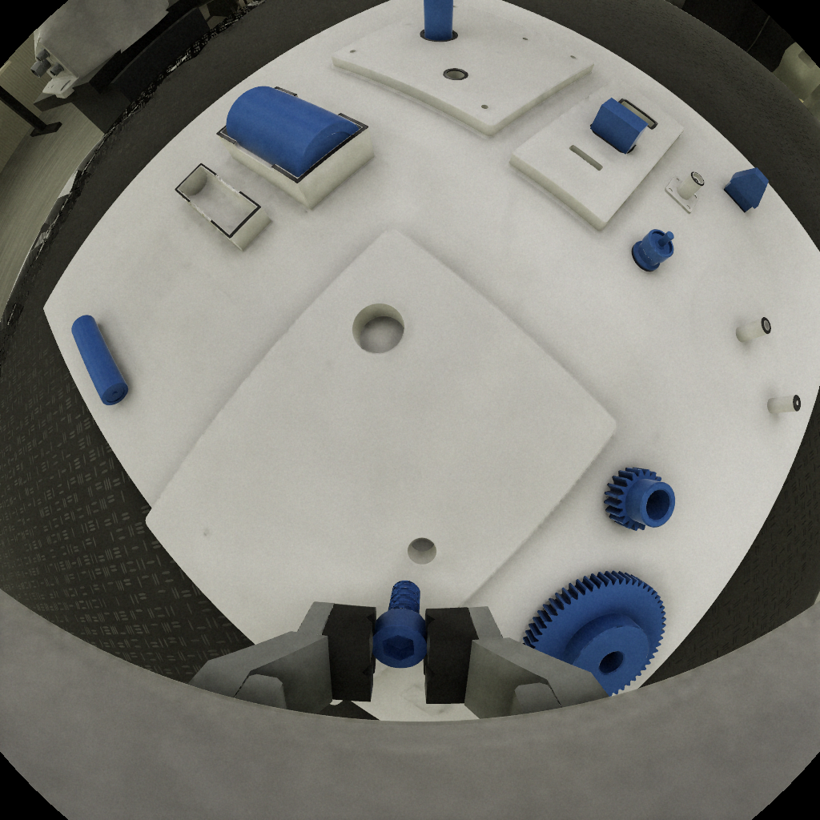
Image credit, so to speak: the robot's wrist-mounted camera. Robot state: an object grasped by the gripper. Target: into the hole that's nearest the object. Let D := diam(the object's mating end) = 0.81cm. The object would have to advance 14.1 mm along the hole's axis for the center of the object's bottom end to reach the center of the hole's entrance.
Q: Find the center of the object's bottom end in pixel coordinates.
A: (406, 592)
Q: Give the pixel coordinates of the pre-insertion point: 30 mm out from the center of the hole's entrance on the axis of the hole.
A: (420, 589)
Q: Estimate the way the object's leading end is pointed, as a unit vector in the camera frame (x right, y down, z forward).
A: [0.05, 0.01, 1.00]
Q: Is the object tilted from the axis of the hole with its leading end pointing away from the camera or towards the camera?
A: towards
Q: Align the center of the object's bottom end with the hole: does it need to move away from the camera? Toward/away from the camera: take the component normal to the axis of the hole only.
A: no
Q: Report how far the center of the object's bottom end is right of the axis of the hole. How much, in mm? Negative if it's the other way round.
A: -3.5
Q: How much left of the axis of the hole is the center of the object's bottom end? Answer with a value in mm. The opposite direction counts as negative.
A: +3.5
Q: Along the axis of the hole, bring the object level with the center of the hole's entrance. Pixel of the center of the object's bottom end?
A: (408, 574)
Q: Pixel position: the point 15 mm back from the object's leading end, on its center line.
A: (402, 618)
